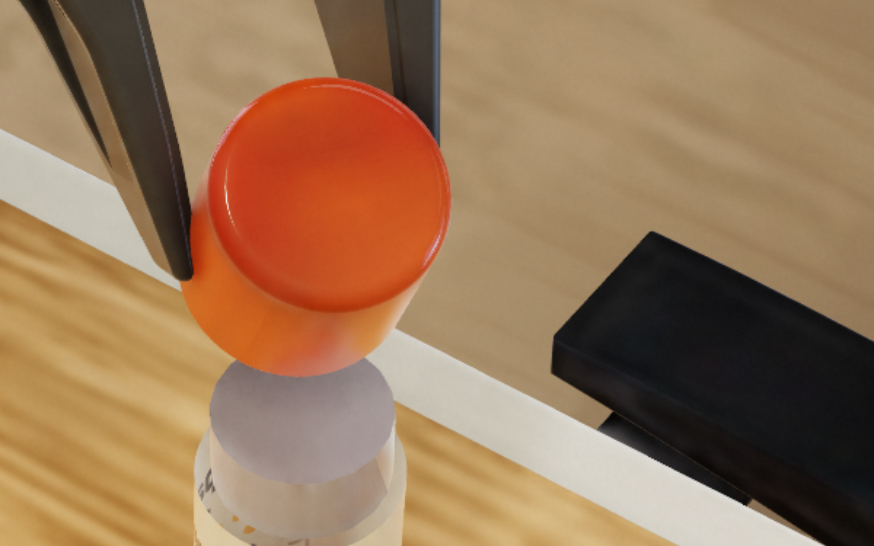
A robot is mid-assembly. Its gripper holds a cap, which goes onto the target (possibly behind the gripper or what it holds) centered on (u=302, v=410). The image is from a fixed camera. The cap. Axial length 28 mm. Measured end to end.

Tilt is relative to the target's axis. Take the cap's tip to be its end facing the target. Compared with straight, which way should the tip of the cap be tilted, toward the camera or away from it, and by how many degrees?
Toward the camera, 23°

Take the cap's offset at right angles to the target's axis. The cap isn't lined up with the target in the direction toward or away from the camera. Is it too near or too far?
Too far

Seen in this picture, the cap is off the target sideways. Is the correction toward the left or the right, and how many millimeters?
Toward the right, 0.9 mm

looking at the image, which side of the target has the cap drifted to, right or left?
left

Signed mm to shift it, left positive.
-0.9 mm

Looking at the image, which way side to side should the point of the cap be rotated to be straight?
Right

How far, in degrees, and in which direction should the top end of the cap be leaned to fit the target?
7° to the left

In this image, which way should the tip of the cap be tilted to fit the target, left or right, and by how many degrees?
Right, 7 degrees
